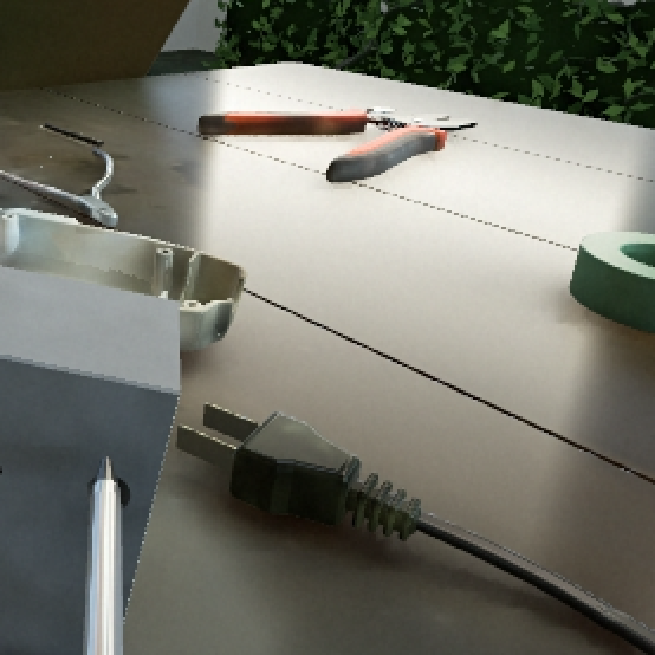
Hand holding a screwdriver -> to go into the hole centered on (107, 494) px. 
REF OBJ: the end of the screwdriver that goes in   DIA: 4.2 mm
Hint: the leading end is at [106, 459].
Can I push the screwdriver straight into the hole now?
Not yet. Tilt the screwdriver's rear end 4° left, pivoting on its leading end. Move the screwdriver 8.0 mm to the far side. Then slide it straight in.
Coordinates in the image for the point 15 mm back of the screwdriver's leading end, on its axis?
[105, 531]
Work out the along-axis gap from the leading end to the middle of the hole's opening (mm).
2.5
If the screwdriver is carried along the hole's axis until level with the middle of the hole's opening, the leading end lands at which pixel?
[107, 449]
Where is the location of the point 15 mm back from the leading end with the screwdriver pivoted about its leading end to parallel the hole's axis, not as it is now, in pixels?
[97, 529]
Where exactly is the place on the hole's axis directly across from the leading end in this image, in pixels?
[106, 504]
